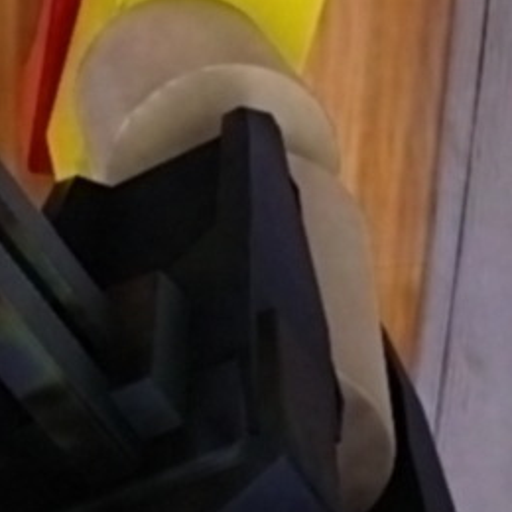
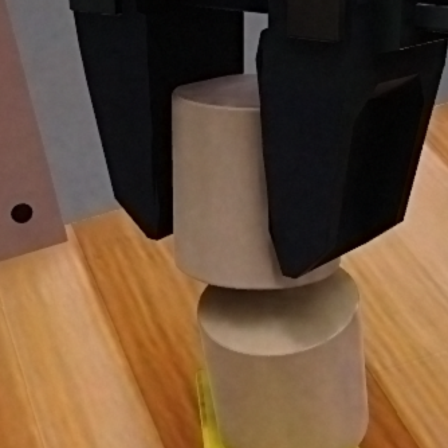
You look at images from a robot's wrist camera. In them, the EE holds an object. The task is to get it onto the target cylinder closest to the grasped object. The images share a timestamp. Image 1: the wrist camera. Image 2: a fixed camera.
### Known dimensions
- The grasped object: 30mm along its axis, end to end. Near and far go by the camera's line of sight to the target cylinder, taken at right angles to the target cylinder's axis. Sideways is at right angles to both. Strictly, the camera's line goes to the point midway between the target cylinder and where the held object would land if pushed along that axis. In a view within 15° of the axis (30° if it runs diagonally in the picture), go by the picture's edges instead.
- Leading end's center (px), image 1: (240, 245)
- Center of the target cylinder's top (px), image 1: (225, 180)
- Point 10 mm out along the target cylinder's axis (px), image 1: (246, 218)
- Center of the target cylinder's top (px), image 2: (277, 300)
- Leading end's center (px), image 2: (256, 262)
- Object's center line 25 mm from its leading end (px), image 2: (259, 119)
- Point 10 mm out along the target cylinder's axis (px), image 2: (271, 254)
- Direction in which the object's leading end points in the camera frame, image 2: [0.01, 0.92, 0.40]
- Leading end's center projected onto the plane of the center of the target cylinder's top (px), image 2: (259, 283)
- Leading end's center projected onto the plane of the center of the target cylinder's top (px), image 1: (231, 226)

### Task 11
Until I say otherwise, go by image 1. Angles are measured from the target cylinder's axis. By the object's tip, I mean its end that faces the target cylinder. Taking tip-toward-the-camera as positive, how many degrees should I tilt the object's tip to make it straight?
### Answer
-7 degrees

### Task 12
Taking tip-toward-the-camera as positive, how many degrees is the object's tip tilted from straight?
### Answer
7 degrees

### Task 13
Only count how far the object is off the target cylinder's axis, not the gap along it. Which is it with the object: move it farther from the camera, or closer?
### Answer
Move it closer to the camera, 5.8 mm.

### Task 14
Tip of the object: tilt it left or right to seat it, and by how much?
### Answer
Left by 18°

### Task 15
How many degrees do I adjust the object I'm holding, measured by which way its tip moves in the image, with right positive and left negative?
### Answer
-18°
